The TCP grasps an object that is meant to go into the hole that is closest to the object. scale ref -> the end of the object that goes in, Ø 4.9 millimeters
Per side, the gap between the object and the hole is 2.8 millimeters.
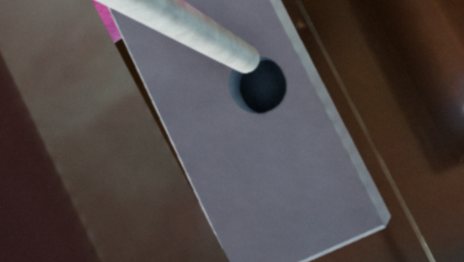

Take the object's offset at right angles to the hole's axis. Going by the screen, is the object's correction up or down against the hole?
The correction is down on the screen.
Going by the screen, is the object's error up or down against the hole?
The error is up on the screen.
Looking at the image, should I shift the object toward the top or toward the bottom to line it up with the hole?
Shift it toward the bottom of the image.
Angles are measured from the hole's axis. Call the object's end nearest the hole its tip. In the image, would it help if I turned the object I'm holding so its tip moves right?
No
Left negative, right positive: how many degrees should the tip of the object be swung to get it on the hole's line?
-9°
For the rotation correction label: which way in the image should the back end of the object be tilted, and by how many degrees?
Right, 9°
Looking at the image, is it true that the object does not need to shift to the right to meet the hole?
Yes
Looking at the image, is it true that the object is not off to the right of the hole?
No
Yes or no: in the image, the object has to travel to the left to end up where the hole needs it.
Yes
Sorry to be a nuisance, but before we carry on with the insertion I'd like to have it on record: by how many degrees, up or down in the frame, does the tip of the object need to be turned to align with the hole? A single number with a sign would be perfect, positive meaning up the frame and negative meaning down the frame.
+7°
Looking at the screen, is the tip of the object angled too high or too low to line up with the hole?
Too low
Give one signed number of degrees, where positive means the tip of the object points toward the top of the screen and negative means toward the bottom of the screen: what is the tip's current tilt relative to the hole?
-7
